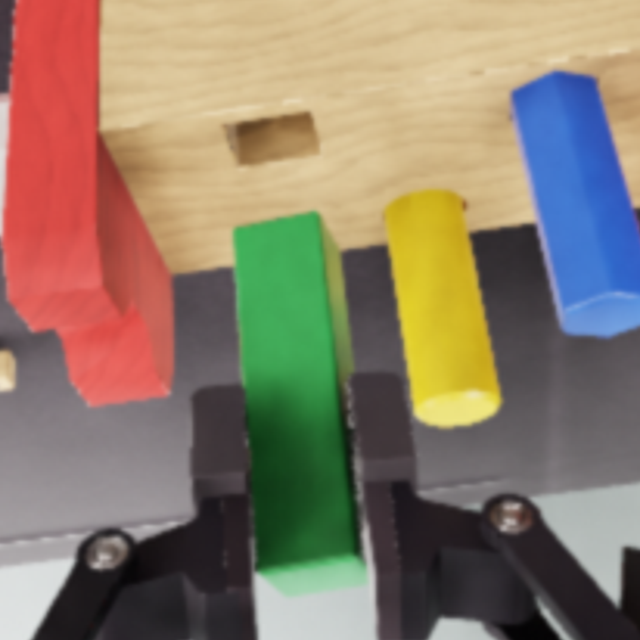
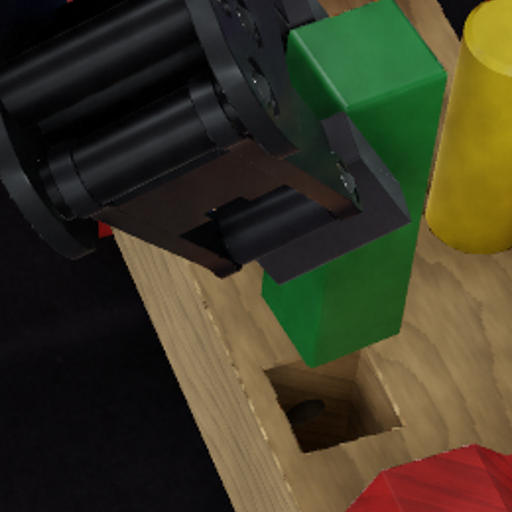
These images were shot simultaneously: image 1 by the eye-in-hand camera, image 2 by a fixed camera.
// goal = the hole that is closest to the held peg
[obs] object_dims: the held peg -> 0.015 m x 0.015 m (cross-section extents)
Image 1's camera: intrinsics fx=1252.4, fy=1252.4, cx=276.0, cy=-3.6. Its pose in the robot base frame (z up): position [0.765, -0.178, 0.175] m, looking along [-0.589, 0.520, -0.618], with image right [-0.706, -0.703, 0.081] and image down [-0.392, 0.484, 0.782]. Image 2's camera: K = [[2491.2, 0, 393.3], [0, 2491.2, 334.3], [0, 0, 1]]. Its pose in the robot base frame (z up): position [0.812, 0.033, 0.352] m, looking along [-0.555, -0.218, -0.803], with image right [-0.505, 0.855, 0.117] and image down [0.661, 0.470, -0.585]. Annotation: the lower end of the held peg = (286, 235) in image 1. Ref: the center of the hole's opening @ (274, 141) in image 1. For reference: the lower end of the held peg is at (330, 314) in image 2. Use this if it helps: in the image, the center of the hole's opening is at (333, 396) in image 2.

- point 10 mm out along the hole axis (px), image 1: (279, 190)
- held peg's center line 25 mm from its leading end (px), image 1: (300, 380)
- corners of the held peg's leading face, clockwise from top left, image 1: (230, 224), (318, 206), (340, 246), (256, 263)
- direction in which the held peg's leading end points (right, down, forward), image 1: [-0.08, -0.77, 0.63]
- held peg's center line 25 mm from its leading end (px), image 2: (347, 201)
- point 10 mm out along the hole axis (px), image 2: (340, 356)
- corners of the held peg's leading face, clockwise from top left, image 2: (256, 293), (351, 256), (404, 335), (309, 374)
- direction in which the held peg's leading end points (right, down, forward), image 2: [-0.11, 0.58, 0.81]
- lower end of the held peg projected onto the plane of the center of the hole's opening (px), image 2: (317, 396)
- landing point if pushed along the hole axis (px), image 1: (276, 134)
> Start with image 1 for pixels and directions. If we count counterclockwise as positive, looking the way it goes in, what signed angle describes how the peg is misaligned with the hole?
7°
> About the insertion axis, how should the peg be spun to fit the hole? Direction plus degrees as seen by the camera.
CW 7°
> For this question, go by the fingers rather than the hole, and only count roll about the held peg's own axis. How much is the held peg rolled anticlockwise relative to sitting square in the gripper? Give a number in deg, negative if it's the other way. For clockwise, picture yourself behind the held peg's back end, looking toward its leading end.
14
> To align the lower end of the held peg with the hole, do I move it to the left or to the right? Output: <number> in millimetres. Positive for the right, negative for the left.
-1
